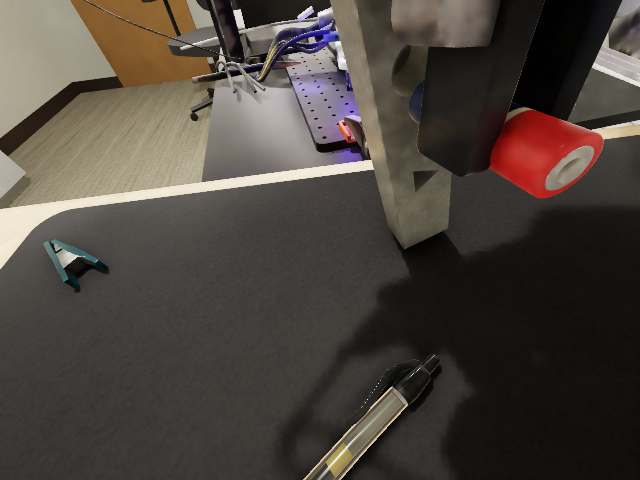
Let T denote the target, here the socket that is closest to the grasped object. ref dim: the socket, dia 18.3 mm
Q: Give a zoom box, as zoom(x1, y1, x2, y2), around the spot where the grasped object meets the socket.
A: zoom(340, 0, 580, 240)
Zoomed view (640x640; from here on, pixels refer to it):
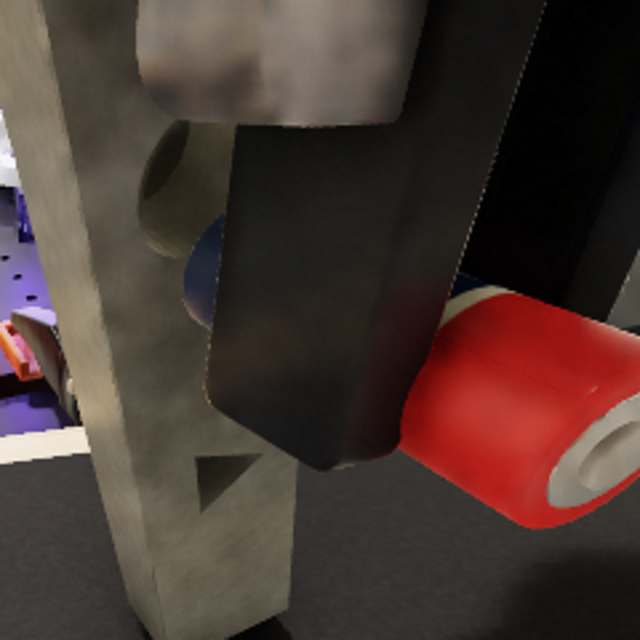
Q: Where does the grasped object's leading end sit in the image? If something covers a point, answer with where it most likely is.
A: (230, 265)
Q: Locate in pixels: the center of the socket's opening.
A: (202, 182)
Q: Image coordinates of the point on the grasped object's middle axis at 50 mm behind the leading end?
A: (615, 454)
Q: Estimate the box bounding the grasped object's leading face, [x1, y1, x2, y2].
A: [179, 200, 282, 324]
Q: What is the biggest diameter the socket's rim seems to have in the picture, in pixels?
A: 177 px
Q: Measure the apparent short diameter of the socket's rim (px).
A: 111 px
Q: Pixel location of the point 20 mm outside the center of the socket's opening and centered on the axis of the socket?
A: (295, 238)
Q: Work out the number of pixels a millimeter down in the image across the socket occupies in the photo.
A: 9.6
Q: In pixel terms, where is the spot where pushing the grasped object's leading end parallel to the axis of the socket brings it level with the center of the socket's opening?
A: (179, 229)
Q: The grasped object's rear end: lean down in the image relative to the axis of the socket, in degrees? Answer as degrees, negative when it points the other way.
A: -5
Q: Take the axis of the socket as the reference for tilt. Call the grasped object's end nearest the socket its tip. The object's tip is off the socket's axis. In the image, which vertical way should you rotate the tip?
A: Up
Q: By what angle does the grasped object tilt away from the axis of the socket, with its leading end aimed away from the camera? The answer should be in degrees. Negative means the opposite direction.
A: +4
